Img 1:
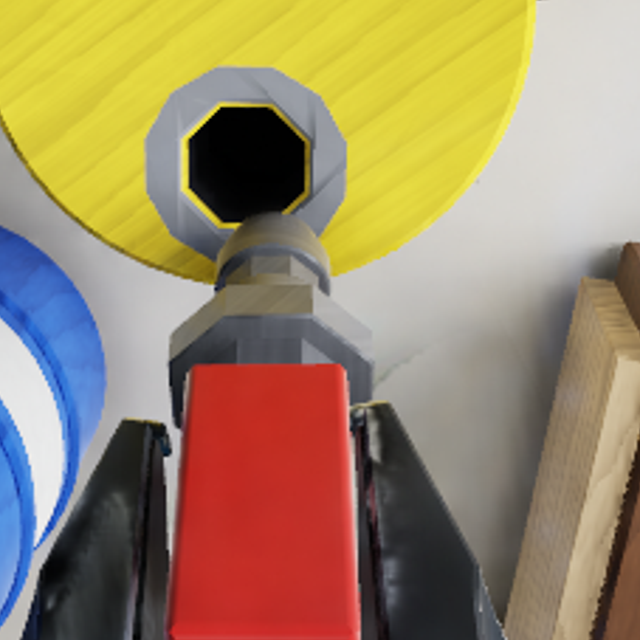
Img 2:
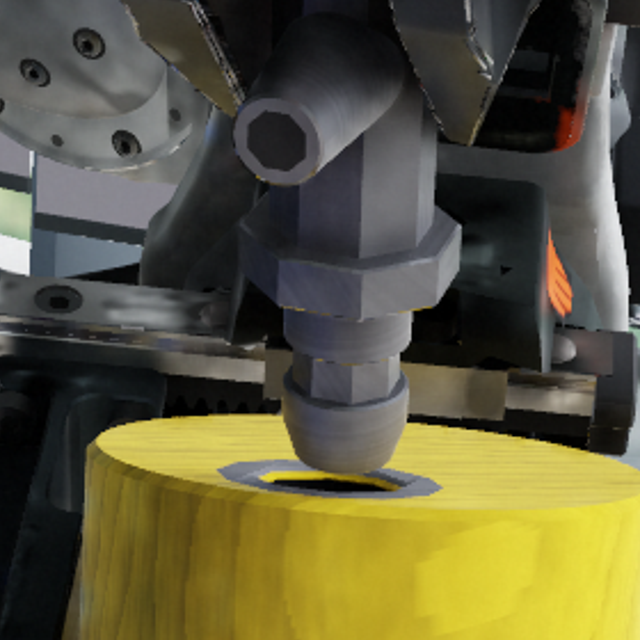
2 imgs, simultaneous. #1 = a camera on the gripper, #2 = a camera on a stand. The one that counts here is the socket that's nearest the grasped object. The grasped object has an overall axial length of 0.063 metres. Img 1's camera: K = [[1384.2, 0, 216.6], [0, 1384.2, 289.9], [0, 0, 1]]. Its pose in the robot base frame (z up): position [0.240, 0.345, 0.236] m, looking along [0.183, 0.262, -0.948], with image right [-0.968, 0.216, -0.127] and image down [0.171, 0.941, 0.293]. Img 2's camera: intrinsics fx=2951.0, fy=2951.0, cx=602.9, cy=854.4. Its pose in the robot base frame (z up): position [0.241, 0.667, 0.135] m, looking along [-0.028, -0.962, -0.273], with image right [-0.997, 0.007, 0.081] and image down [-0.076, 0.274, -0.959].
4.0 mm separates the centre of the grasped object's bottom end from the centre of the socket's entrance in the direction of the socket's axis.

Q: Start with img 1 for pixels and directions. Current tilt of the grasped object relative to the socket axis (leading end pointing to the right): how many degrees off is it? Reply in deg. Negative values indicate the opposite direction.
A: -5
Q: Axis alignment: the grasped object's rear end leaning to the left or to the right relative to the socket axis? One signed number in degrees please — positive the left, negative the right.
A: -5
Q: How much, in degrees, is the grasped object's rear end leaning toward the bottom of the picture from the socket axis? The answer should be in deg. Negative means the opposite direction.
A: 20
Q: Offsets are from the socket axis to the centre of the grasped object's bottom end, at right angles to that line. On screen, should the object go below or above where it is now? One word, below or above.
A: above
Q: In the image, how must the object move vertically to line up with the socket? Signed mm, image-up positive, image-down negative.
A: +7.7 mm
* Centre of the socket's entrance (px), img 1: [245, 168]
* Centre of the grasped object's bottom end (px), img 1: [273, 247]
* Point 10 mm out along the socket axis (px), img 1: [234, 188]
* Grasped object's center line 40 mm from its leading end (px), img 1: [269, 522]
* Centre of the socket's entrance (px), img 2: [330, 479]
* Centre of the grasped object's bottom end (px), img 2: [343, 452]
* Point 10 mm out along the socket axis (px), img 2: [335, 379]
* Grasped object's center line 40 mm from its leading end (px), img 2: [356, 55]
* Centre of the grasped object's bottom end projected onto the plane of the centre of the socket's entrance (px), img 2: [341, 493]
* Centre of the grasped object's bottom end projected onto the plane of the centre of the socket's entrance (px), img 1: [276, 238]
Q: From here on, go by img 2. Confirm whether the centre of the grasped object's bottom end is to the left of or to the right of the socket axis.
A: Right
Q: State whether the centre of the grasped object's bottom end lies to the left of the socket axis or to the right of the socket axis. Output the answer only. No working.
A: Right
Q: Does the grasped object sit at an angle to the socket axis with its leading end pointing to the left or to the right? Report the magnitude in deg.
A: Right, 1°
